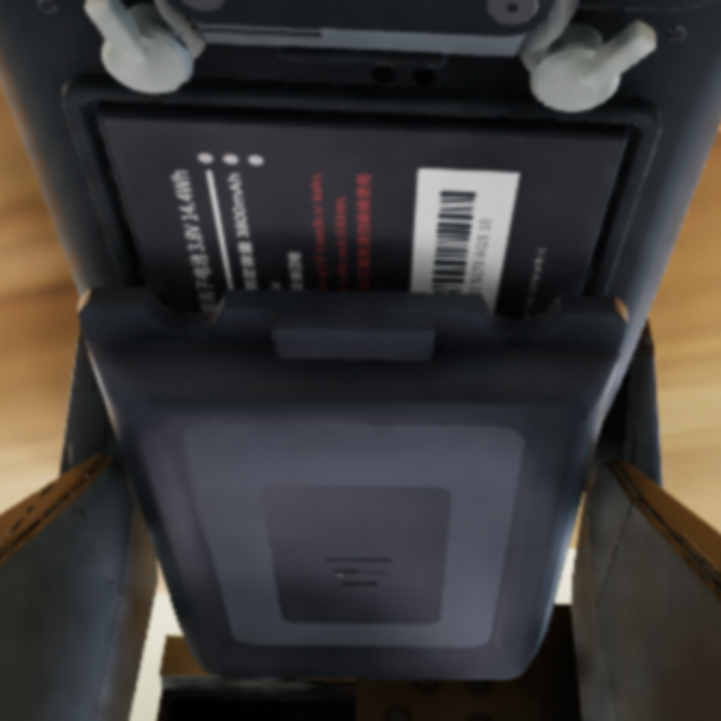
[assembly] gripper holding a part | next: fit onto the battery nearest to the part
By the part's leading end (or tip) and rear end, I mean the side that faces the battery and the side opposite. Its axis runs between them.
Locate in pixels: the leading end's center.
(360,506)
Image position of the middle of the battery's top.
(365,333)
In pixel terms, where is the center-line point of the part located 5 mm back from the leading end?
(359,537)
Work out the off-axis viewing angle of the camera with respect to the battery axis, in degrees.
60°
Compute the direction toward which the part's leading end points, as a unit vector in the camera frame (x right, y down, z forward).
[0.00, -0.82, 0.57]
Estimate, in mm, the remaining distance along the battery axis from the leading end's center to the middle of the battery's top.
10.3 mm
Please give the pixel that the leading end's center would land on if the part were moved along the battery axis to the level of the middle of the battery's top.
(363,438)
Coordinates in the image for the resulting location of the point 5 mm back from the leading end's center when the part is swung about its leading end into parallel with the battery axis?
(359,540)
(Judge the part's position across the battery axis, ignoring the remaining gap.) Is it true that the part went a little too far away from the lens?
Yes
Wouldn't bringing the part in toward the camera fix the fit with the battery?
Yes
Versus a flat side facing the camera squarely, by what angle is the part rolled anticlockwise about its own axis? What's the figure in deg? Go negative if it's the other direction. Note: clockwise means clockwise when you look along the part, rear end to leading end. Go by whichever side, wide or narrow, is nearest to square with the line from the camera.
2
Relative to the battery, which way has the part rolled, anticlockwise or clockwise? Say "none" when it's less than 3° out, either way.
none
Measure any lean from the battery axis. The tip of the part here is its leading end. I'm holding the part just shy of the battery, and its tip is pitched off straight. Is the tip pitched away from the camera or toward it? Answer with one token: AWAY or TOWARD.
AWAY
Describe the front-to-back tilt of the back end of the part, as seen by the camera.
Leaning toward the camera
